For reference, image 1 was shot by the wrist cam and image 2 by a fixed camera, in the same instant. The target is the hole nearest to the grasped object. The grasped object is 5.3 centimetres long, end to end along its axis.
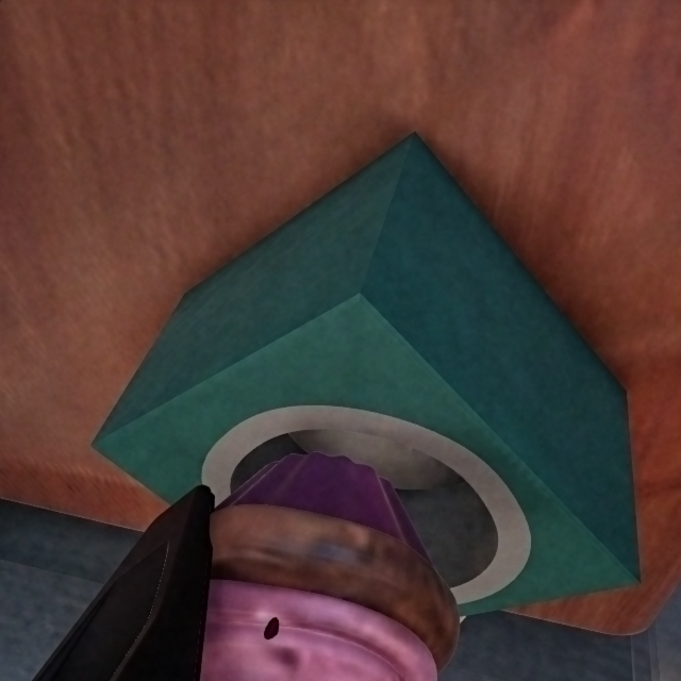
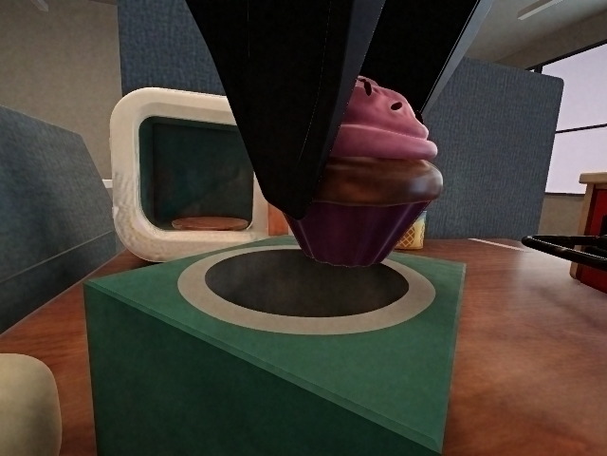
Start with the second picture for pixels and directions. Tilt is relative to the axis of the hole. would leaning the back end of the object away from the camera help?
yes
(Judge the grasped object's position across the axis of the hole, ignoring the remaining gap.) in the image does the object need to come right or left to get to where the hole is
left
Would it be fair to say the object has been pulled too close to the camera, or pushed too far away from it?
pushed
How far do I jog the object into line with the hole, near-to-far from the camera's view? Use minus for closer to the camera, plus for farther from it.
-10.5 mm
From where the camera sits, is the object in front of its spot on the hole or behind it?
behind
